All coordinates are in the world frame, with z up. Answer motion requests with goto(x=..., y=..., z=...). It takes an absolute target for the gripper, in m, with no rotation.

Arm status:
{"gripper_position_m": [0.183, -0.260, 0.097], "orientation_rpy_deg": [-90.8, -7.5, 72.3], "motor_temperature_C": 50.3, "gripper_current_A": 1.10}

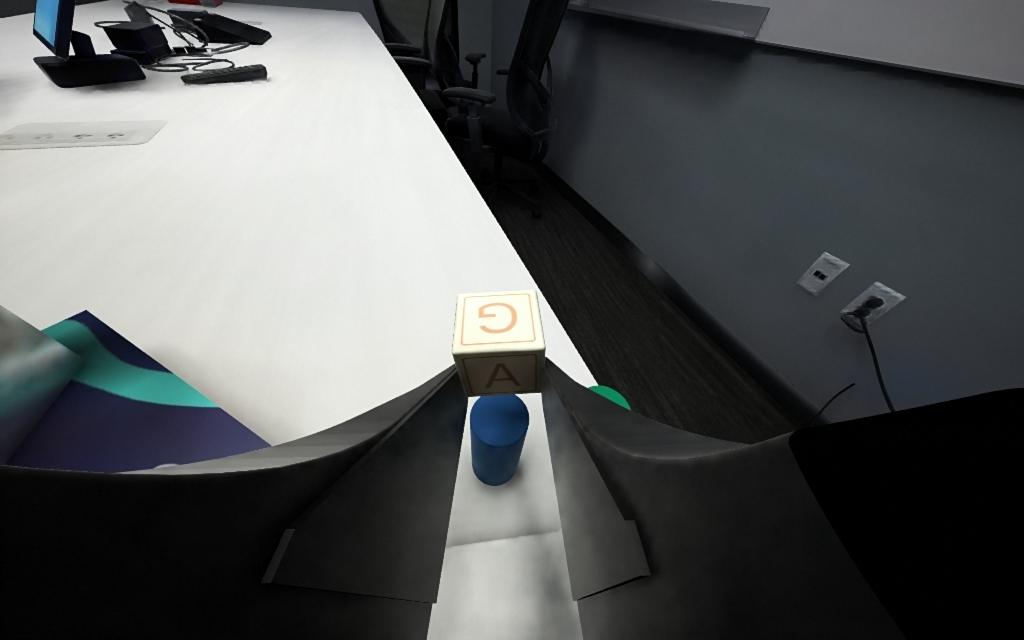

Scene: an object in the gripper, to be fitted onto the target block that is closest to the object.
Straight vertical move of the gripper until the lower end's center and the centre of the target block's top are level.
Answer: goto(x=0.183, y=-0.260, z=0.064)
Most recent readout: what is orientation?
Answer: [-90.8, -7.5, 72.3]
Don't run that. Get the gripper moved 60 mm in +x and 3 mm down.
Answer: goto(x=0.243, y=-0.260, z=0.094)
